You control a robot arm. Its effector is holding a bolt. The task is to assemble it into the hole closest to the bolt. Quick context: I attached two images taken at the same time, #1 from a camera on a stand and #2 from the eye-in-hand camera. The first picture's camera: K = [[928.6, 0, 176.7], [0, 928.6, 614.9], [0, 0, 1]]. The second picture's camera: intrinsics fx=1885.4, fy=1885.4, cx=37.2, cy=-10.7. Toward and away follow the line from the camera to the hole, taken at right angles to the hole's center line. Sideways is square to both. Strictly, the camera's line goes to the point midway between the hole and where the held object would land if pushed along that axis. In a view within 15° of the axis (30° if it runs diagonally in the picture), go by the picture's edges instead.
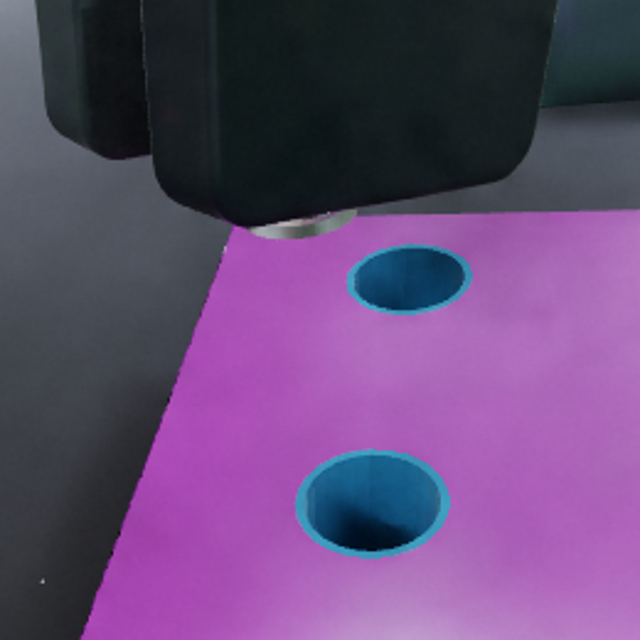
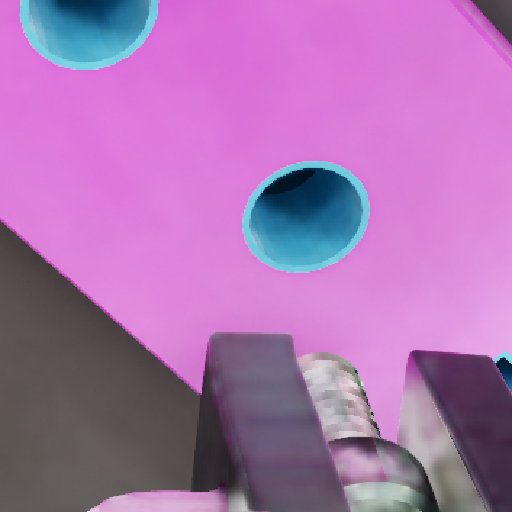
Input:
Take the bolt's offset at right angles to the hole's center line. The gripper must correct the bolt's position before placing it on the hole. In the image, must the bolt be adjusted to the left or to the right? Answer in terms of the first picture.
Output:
To the right

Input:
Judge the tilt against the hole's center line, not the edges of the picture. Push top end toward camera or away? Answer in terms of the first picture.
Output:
toward

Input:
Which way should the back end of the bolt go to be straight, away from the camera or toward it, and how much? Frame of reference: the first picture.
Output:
Toward the camera, 6 degrees.

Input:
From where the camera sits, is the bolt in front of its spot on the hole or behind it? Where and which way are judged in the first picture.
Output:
behind

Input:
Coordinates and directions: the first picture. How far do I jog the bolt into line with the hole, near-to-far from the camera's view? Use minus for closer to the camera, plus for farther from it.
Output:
-3 mm
